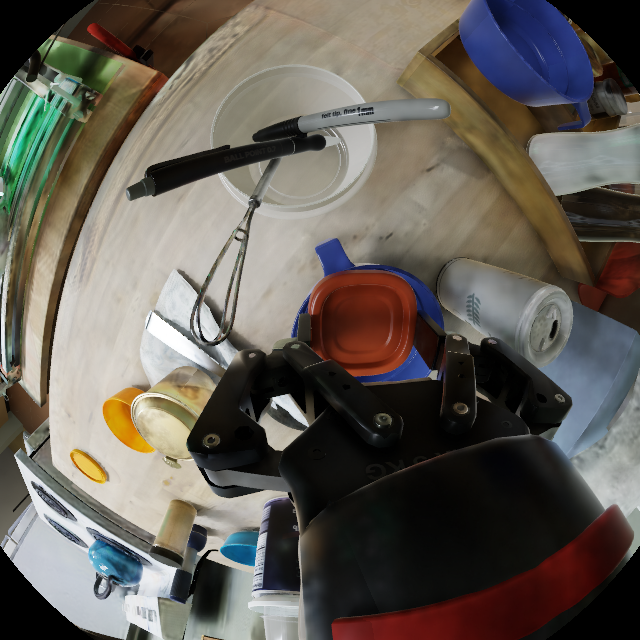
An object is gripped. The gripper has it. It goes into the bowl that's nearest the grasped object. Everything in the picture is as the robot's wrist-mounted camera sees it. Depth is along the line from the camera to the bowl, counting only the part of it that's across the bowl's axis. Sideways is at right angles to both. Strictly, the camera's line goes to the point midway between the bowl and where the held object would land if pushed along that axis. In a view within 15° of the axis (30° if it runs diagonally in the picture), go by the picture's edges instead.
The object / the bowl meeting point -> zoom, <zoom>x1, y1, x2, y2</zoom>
<zoom>150, 130, 530, 510</zoom>
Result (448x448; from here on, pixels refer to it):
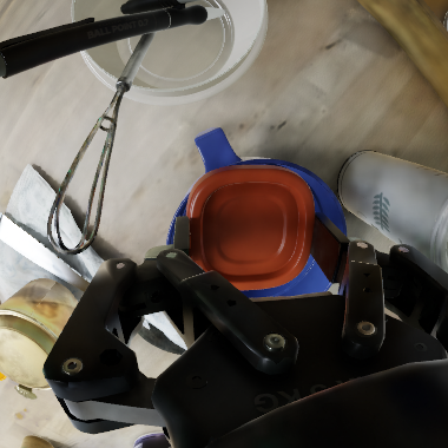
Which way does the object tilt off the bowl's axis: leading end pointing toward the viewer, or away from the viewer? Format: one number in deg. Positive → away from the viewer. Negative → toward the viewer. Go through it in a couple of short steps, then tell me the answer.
Leading end at [250, 228]
10 mm back along its center line: [254, 235]
If it were straight, that would be at [254, 235]
The difference has a component of 0.1 px toward the viewer
At about 1.83 px/mm, that's 0.1 / 1.83 = 0.1 mm
Its tail end leans asin(0.1 / 10) = 1° that way, so its leading end points away from the viewer
Answer: 1
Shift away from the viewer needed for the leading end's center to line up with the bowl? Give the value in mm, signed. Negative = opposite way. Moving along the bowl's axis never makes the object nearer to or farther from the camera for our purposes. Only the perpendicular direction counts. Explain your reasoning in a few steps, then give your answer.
Leading end at [250, 228], bowl at [261, 254]
Gap along the axis ≈ 2.0 mm
Pushed straight in, it lands at [249, 227]
Its miss has a component of 29.7 px toward the viewer
Scale that way ≈ 1.66 px/mm
Offset = 29.7 / 1.66 = 17.9 mm
Answer: 17.9
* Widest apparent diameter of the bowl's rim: 178 px
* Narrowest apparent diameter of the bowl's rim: 158 px
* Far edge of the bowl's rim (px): [292, 316]
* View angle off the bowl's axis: 28°
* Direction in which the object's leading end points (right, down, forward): [-0.04, -0.33, 0.94]
